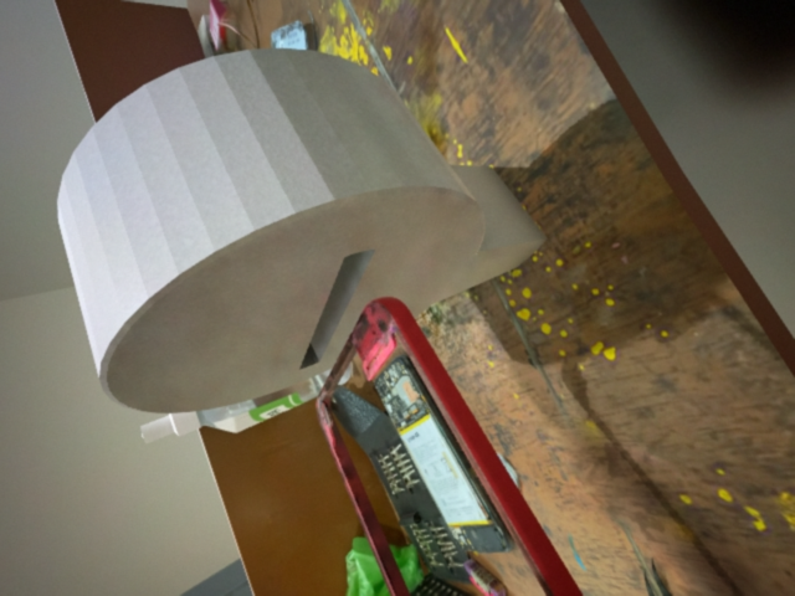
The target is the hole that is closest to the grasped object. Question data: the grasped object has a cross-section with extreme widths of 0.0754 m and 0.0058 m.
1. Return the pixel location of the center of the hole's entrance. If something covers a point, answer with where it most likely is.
[328, 323]

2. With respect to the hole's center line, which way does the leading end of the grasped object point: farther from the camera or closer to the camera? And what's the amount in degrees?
7.1° farther

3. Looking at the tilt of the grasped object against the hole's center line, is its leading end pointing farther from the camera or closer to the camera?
Farther

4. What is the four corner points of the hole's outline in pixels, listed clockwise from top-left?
[345, 255], [376, 248], [319, 362], [298, 370]

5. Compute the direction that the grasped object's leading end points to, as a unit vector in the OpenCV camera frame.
[-0.47, -0.77, 0.43]

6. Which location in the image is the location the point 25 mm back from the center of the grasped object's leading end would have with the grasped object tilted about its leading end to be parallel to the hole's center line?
[379, 426]

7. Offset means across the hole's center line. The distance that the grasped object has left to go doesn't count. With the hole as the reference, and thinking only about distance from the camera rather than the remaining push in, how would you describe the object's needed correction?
Closer to the camera

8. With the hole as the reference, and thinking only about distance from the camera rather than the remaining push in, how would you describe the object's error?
Further from the camera than the target

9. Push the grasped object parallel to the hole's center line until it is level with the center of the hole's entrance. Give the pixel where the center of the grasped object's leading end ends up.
[329, 326]

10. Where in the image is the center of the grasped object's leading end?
[343, 355]

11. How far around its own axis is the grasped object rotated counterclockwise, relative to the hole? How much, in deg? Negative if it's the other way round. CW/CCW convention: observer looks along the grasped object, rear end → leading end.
-5.3

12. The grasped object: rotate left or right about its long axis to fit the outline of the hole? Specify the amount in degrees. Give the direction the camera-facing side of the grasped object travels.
5.3° left

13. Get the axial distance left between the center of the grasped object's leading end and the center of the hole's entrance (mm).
11.3
